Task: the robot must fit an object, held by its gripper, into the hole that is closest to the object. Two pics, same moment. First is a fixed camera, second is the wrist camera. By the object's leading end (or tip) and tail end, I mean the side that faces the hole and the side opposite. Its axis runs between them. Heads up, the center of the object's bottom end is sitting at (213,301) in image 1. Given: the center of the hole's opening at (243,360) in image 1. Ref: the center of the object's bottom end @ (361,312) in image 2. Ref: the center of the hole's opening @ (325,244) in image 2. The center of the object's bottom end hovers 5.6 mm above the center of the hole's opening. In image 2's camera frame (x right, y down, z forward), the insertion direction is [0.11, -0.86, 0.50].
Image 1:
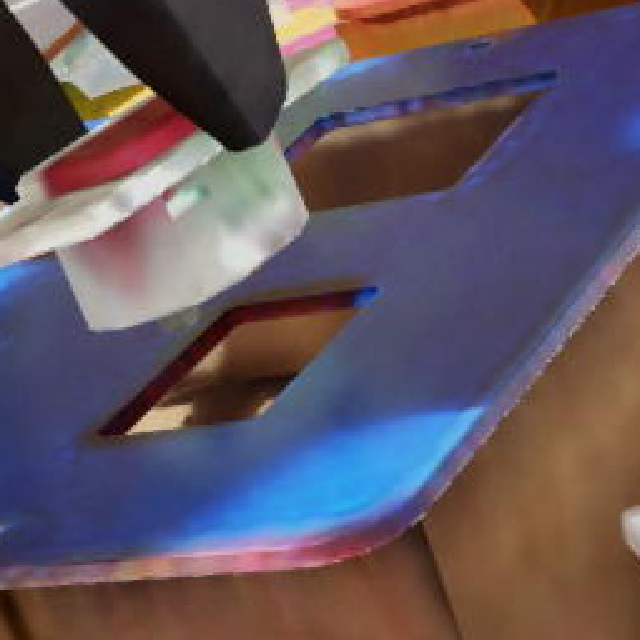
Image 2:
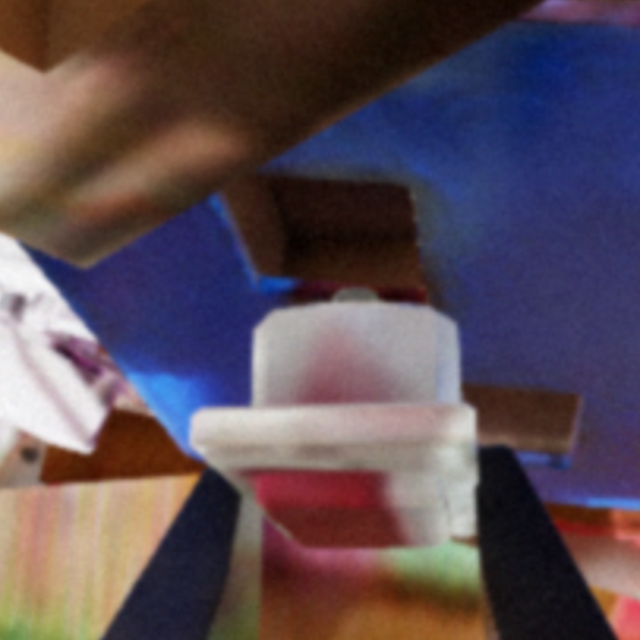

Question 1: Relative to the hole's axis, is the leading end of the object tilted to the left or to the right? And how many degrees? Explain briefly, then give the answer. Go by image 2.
Leading end at (361,312)
20 mm back along its center line: (363,510)
If it were straight, that would be at (338,507)
The difference has a component of 25.1 px to the right
At about 10.16 px/mm, that's 25.1 / 10.16 = 2.5 mm
Its tail end leans asin(2.5 / 20) = 7° that way, so its leading end points to the left
Answer: Left, 7°
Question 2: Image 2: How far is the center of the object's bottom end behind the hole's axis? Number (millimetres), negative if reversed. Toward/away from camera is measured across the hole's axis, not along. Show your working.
Image 2: leading end at (361,312), hole at (325,244)
Image 1: leading end at (213,301), hole at (243,360)
Let g be the gap along the axis, d the offset away from image 2's camera, and s the offset to the right in image 2
s ≈ 4.7 mm
In image 2 it looks 6.6 mm out along the axis: 0.93 g + 0.37 d - 0.01 s = 6.6
In image 1 it looks -0.8 mm across the axis (right is positive): 0.68 d - 0.74 s = -0.8
Solving: g = 5.6 mm, d = 3.9 mm
Answer: 3.9
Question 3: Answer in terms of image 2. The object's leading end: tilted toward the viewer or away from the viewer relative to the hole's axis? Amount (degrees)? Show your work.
Leading end at (361,312)
20 mm back along its center line: (363,510)
If it were straight, that would be at (338,507)
The difference has a component of 1.3 px away from the viewer
At about 2.0 px/mm, that's 1.3 / 2.0 = 0.6 mm
Its tail end leans asin(0.6 / 20) = 2° that way, so its leading end points toward the viewer
Answer: Toward, 2°
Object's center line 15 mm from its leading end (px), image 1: (158,176)
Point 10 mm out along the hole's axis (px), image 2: (313,336)
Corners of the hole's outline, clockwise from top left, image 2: (202,171), (411,184), (427,305), (257,292)
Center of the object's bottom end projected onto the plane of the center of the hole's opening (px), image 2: (367,263)
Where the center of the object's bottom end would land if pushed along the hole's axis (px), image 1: (230,347)
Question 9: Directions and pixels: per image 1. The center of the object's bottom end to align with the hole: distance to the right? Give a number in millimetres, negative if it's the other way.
0.8
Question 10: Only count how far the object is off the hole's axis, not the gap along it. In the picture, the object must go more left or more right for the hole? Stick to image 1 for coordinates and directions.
More right
